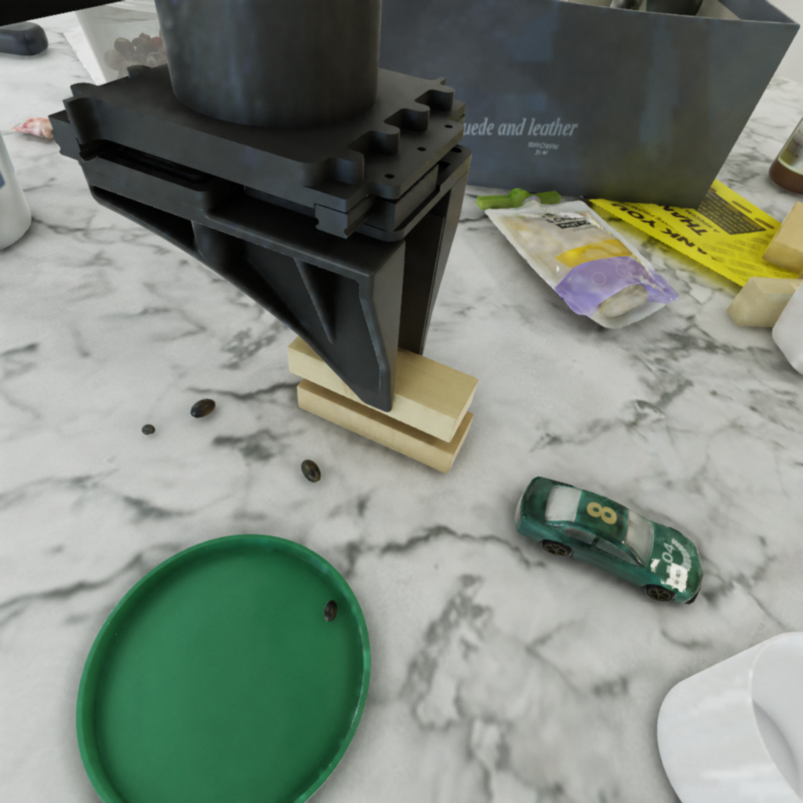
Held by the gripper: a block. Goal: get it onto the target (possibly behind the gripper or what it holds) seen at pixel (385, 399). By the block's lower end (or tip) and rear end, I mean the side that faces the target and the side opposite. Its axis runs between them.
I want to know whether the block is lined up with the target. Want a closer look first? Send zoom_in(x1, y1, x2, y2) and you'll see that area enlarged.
zoom_in(180, 300, 480, 600)
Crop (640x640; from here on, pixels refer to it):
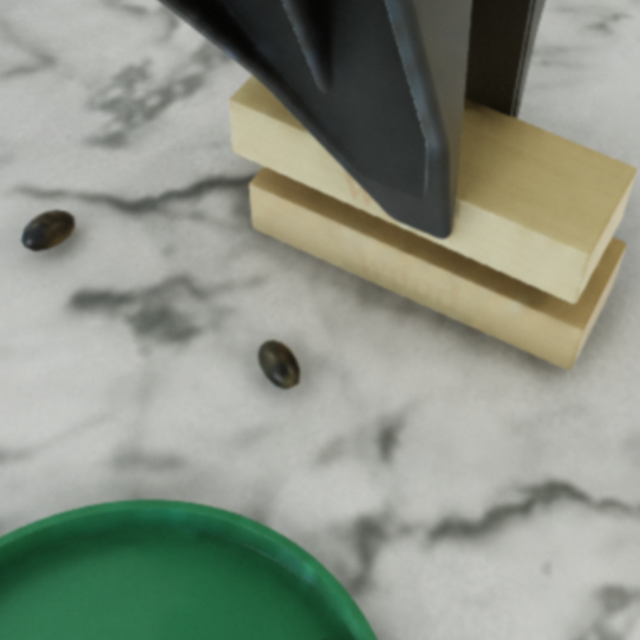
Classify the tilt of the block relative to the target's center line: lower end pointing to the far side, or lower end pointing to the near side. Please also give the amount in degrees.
Near side, 1 degree
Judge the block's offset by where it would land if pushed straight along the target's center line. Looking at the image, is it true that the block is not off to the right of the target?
Yes
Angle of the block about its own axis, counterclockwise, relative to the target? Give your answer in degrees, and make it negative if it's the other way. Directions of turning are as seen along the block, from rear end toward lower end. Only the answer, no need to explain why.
-1
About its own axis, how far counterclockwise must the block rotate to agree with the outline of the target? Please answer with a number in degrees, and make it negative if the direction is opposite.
1
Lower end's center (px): (426, 185)
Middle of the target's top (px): (437, 212)
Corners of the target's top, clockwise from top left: (310, 107), (629, 241), (583, 333), (245, 183)
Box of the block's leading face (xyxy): [231, 80, 622, 306]
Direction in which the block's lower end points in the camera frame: [-0.11, 0.65, 0.75]
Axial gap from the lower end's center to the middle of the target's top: 8.2 mm
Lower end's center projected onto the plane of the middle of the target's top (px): (424, 212)
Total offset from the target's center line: 2.8 mm
